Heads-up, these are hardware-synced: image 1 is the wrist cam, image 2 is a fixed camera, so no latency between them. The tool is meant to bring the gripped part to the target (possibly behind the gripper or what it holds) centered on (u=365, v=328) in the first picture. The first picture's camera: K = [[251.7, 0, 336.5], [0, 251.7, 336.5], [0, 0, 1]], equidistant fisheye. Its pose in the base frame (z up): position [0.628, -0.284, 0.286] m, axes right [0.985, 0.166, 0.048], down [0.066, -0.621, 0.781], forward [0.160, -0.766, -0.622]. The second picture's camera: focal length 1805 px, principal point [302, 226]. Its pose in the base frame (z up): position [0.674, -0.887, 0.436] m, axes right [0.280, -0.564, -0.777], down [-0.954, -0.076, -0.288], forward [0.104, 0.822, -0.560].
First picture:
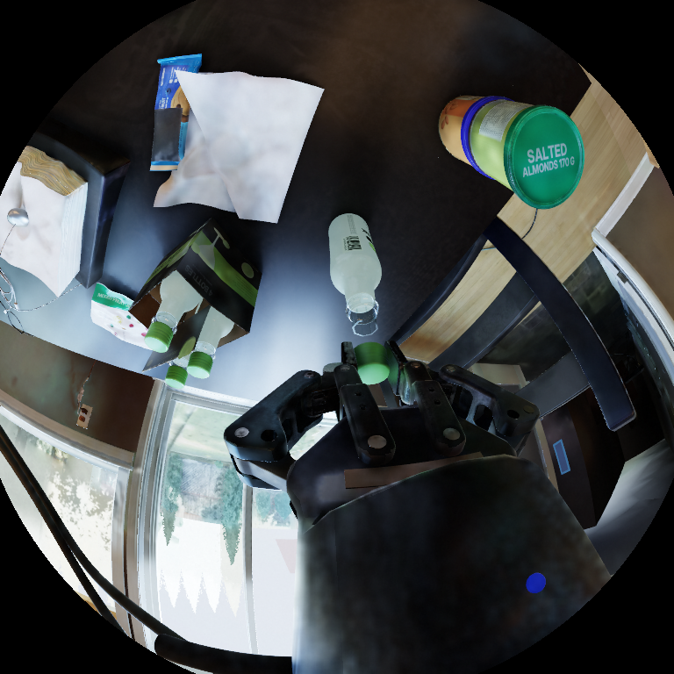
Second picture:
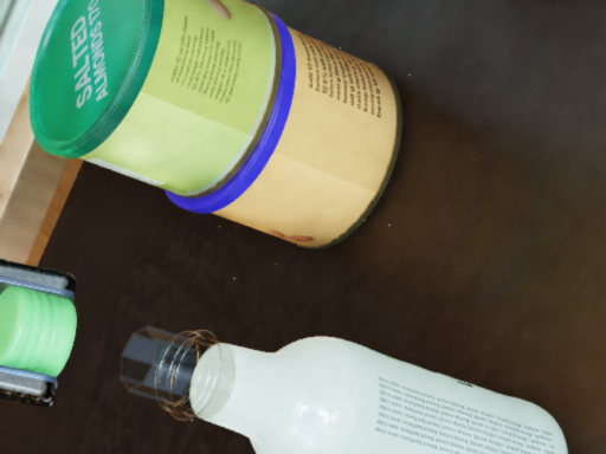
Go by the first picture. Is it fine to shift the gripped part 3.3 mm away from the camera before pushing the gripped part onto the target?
Not yet. Tilt the gripped part's rear end 6° away from the camera, pivoting on its leading end. Then make that move, and guide it straight on.
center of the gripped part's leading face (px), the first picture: [368, 353]
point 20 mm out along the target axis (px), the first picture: [368, 349]
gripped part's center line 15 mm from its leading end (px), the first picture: [371, 371]
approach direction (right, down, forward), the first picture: [-0.05, -0.78, 0.62]
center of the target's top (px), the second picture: [138, 358]
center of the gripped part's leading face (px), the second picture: [57, 340]
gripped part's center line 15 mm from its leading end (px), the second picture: [9, 327]
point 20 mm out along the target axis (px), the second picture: [80, 341]
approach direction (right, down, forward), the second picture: [0.78, 0.29, 0.56]
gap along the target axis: 26.0 mm
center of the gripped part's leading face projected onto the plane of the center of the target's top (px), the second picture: [131, 362]
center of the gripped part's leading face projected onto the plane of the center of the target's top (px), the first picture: [364, 325]
